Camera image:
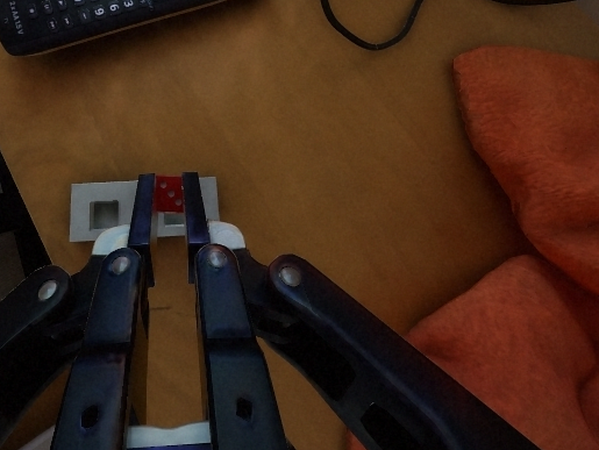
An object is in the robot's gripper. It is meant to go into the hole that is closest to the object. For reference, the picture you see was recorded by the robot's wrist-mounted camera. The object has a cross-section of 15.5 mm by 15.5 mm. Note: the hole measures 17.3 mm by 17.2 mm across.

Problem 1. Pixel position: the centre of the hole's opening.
[177, 211]

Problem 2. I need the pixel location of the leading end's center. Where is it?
[172, 196]

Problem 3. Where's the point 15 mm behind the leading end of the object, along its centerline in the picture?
[170, 193]

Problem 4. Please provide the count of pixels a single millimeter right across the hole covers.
1.6

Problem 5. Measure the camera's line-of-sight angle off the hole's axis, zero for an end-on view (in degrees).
6°

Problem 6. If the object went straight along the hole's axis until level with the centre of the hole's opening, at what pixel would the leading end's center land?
[171, 194]

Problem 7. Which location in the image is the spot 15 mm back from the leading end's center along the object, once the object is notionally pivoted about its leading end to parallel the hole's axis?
[172, 198]

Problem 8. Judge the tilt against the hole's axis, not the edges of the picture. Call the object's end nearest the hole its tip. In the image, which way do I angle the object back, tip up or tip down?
Tip up

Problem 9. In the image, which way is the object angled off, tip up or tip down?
Tip down

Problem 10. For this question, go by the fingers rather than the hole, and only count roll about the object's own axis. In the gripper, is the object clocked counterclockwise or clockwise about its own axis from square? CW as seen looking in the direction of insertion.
clockwise

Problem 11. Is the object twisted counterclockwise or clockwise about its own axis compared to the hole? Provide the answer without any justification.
clockwise

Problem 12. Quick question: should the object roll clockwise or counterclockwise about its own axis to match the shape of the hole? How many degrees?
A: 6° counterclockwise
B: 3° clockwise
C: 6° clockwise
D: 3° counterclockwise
A

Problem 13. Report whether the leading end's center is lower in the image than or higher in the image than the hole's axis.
higher

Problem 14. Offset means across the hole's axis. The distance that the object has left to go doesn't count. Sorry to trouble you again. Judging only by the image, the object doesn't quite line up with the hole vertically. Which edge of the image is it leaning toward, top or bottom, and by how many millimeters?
Top, 10.3 mm
